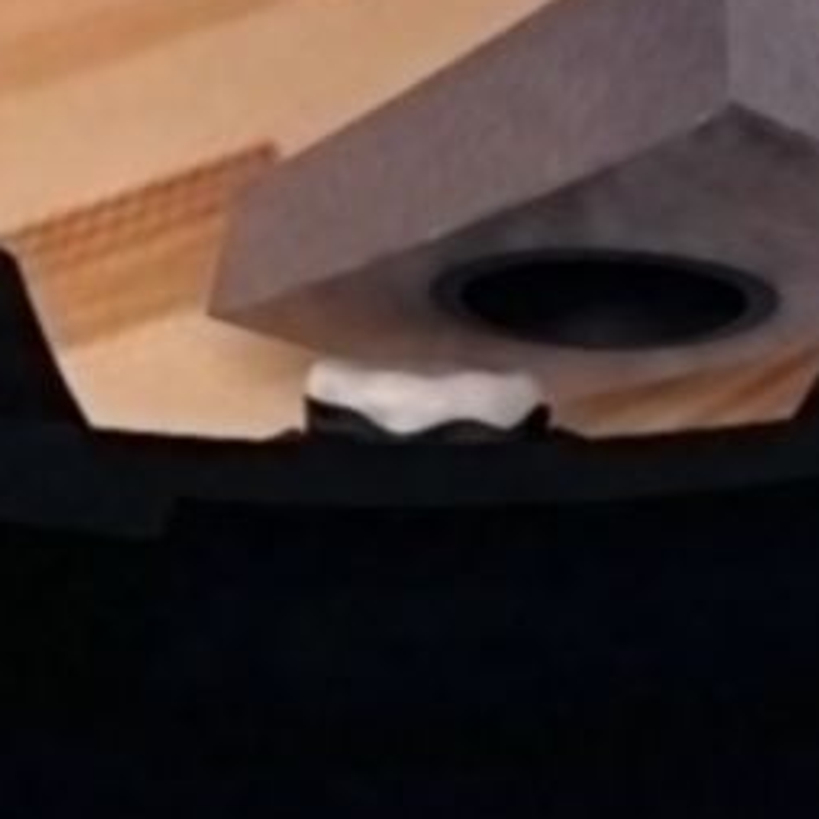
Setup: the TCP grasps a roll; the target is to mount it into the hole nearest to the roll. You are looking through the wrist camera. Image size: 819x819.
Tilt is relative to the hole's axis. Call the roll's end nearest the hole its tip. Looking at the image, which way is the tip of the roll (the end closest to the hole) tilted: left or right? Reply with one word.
left
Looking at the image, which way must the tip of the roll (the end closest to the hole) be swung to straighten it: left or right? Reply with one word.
right
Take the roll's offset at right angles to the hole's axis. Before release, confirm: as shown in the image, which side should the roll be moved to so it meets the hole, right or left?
Right
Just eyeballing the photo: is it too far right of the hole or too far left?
It's too far left.
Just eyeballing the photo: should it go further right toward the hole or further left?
It should go further right.
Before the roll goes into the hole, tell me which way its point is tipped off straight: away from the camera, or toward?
Toward
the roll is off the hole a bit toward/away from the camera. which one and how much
away, 12.2 mm
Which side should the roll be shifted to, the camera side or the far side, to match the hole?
The camera side, 12.2 mm.
